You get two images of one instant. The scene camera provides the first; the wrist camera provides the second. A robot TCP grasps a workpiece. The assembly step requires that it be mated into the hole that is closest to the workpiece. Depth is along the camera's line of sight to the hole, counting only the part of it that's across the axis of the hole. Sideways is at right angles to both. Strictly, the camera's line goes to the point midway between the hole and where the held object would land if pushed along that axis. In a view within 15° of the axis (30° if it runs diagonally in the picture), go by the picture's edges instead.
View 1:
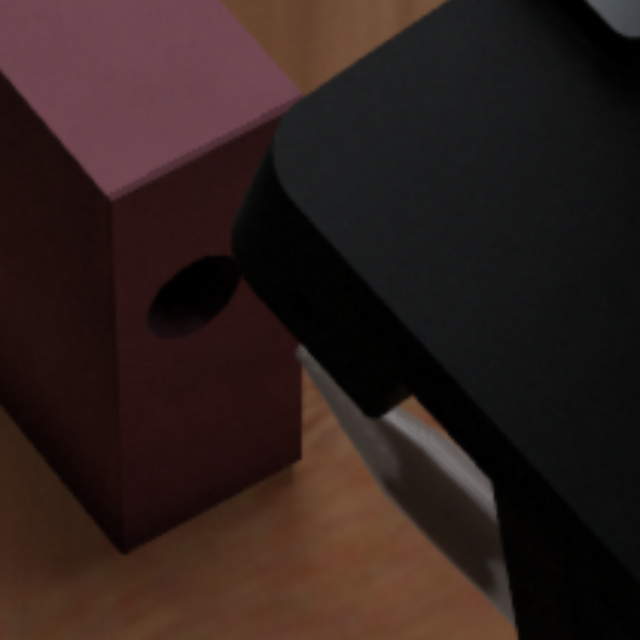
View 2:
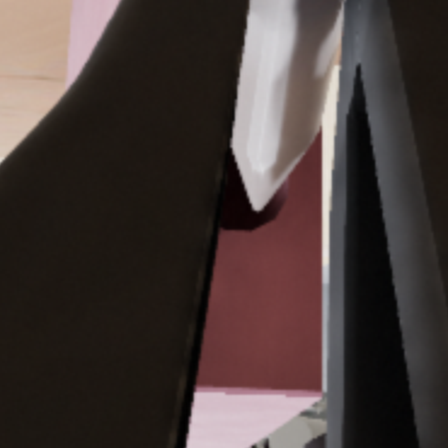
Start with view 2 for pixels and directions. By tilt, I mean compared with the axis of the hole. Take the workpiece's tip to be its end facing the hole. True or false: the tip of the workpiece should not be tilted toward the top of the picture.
False

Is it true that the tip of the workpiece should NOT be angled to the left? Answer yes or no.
no

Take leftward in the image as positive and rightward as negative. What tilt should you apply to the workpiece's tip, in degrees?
9.4°

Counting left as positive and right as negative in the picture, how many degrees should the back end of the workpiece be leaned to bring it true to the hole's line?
-9.4°

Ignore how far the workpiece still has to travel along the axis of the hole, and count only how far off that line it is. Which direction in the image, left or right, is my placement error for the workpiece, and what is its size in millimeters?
Left, 1 mm

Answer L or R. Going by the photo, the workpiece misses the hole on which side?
L

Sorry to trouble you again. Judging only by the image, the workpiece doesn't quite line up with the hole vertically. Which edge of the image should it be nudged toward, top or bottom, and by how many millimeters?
Top, 7 mm

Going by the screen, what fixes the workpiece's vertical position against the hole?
Bring it higher

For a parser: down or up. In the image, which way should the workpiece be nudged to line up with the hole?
up
